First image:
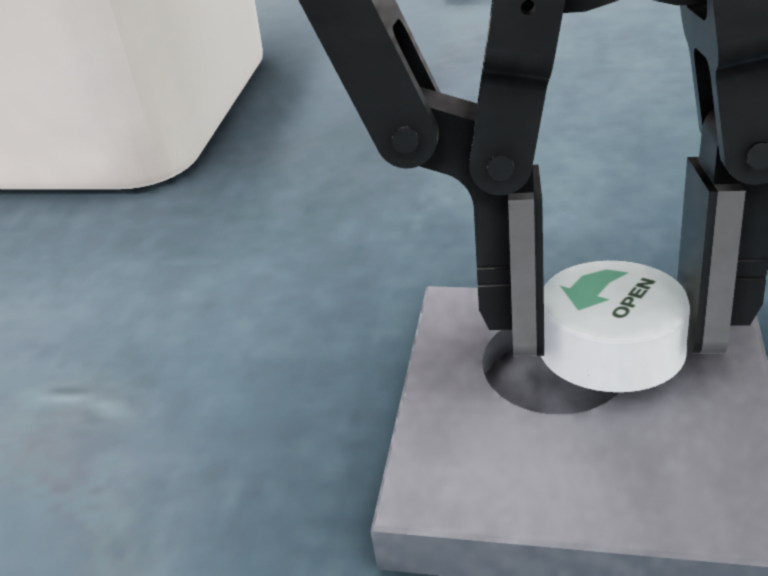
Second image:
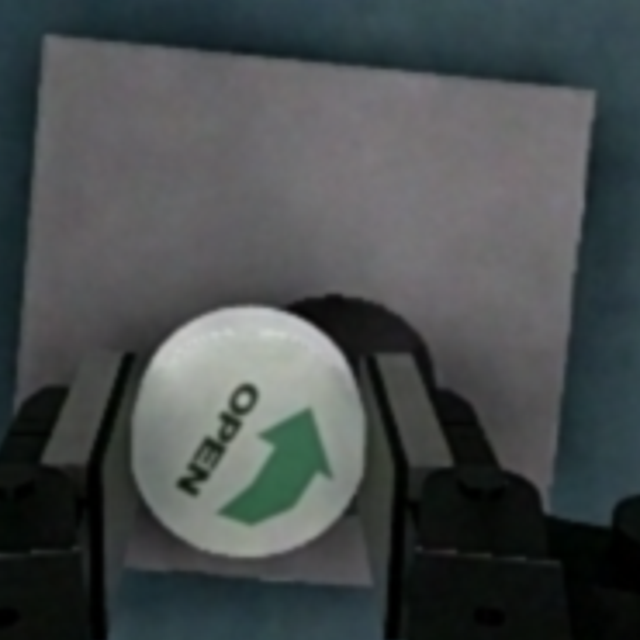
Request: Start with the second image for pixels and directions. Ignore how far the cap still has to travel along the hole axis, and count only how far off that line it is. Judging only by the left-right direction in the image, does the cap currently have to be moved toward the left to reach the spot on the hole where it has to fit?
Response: No

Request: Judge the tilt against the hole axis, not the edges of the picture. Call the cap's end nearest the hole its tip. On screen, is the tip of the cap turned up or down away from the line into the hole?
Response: up
